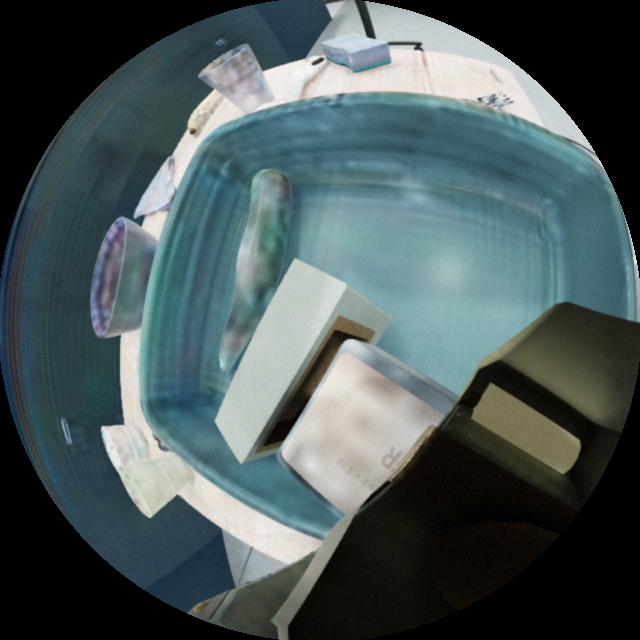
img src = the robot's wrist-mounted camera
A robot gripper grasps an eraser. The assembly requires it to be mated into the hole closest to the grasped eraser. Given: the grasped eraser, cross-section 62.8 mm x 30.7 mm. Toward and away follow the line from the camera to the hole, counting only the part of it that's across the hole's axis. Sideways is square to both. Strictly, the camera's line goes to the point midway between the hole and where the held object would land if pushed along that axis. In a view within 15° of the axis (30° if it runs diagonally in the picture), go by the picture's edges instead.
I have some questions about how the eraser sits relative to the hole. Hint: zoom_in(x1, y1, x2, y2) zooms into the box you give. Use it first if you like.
zoom_in(170, 260, 420, 510)
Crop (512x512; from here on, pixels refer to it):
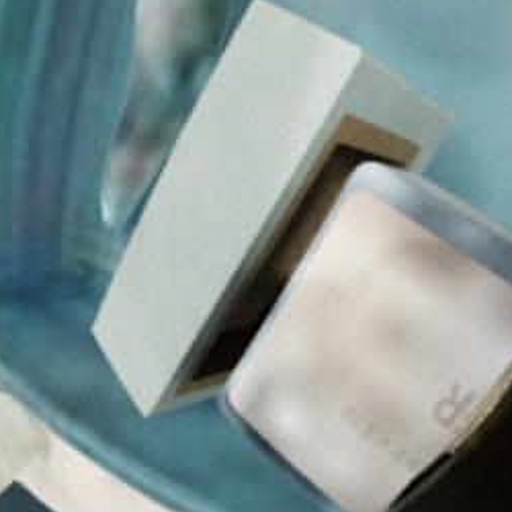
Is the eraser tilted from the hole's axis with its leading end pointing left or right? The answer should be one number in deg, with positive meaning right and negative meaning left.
-4
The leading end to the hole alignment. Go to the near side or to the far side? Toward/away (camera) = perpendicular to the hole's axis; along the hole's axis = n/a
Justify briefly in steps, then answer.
Leading end at (317, 288), hole at (301, 275)
Gap along the axis ≈ 7.8 mm
Pushed straight in, it lands at (293, 266)
Its miss has a component of 12.1 px to the near side
Scale that way ≈ 1.76 px/mm
Offset = 12.1 / 1.76 = 6.9 mm
=> far side
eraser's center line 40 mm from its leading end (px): (468, 403)
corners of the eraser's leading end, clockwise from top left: (358, 157), (412, 173), (289, 369), (213, 400)
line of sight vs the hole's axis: 67°
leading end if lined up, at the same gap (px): (323, 296)
